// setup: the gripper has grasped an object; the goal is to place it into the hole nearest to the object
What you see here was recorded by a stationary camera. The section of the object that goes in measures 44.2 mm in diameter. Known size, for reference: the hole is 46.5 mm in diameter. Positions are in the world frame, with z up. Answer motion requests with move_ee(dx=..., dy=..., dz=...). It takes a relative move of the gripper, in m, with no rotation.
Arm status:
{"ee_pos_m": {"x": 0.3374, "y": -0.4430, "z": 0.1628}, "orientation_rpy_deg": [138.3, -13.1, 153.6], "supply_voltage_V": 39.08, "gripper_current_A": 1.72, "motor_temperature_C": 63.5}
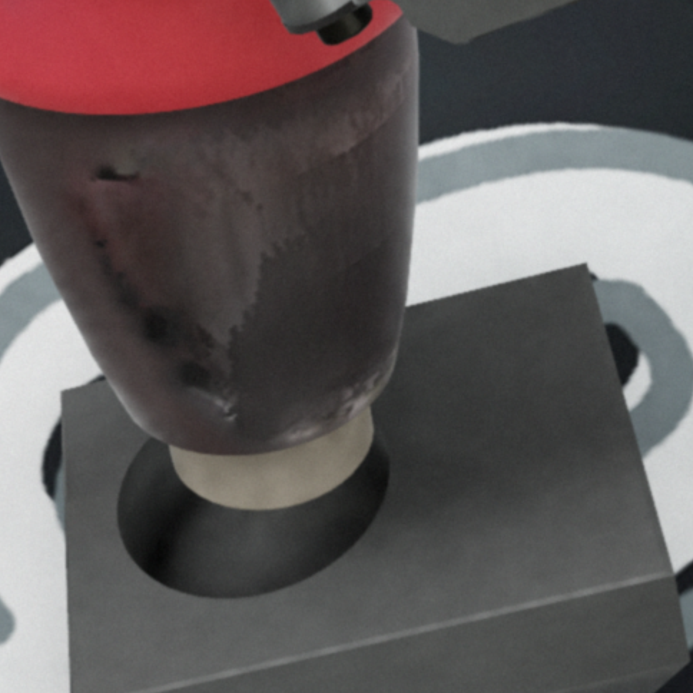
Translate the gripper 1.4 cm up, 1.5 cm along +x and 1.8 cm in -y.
move_ee(dx=0.0150, dy=-0.0180, dz=0.0140)
